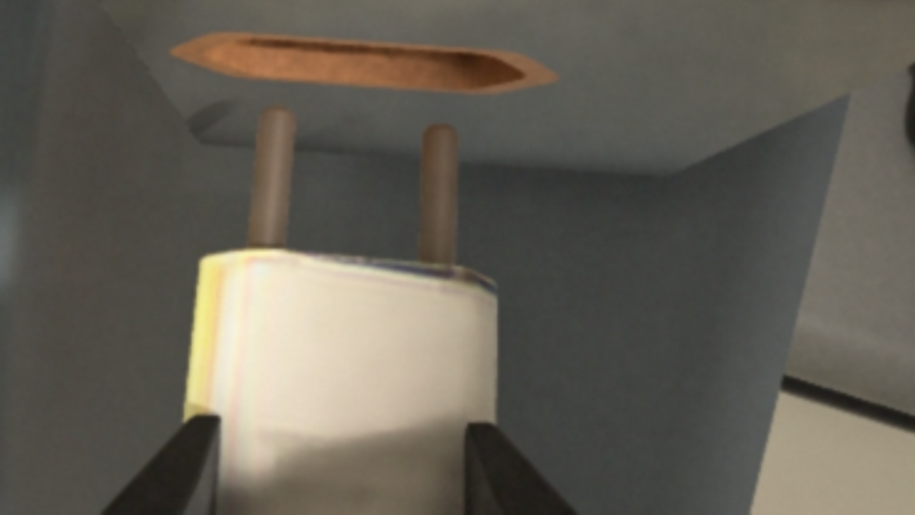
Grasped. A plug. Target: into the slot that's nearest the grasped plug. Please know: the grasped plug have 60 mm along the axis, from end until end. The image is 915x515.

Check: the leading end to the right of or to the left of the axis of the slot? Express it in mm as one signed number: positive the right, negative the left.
0
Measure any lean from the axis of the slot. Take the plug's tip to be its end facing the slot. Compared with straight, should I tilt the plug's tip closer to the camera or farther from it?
Closer to the camera.
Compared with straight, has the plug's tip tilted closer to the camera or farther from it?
Farther from the camera.
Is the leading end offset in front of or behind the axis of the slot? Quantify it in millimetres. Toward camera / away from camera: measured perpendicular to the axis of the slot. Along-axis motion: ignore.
2 mm behind
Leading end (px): [360, 117]
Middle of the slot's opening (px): [364, 65]
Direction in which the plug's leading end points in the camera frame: [0.06, -0.94, 0.33]
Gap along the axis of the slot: 6 mm
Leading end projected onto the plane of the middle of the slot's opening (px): [363, 68]
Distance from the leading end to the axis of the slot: 2 mm
